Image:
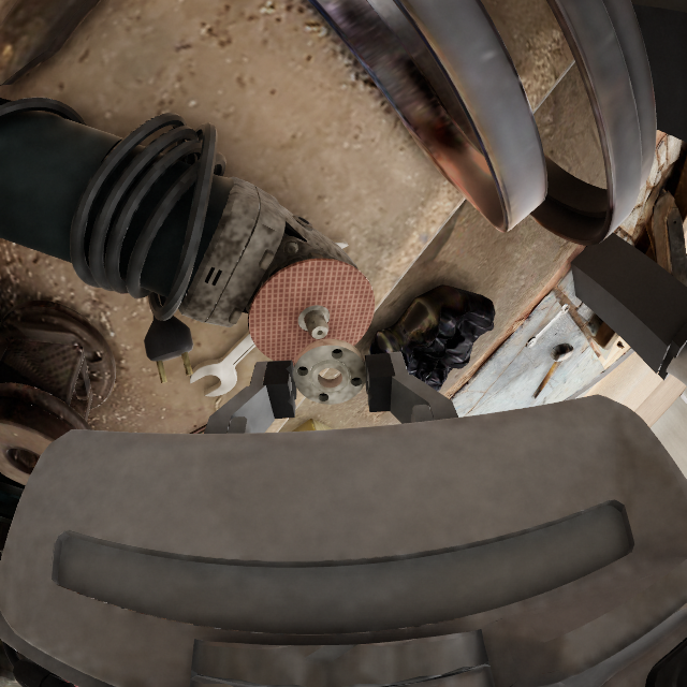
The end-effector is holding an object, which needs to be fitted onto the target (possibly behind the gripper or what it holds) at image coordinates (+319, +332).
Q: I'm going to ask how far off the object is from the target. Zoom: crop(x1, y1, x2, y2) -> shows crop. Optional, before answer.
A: crop(260, 300, 370, 410)
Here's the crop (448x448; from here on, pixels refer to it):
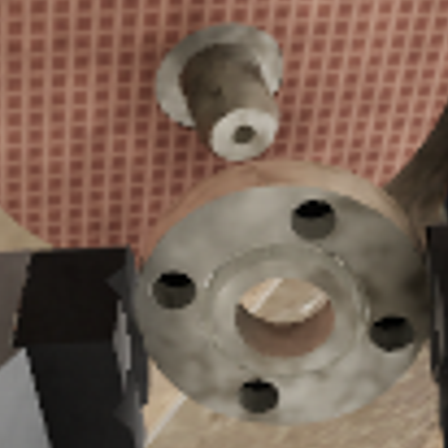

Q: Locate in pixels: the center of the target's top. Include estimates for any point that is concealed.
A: [243, 134]

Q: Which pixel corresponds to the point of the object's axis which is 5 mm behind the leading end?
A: [284, 313]

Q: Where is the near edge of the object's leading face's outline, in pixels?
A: [242, 163]

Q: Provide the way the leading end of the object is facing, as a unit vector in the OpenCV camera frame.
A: [-0.04, -0.51, 0.86]

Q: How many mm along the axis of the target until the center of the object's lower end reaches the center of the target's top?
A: 22 mm

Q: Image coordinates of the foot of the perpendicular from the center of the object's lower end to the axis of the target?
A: [298, 266]

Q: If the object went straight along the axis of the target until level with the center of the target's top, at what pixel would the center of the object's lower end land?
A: [230, 151]

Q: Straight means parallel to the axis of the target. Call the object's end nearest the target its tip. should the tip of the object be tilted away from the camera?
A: no

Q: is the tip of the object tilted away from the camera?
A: yes

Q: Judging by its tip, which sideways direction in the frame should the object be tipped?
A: Left

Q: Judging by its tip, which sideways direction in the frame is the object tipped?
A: Right
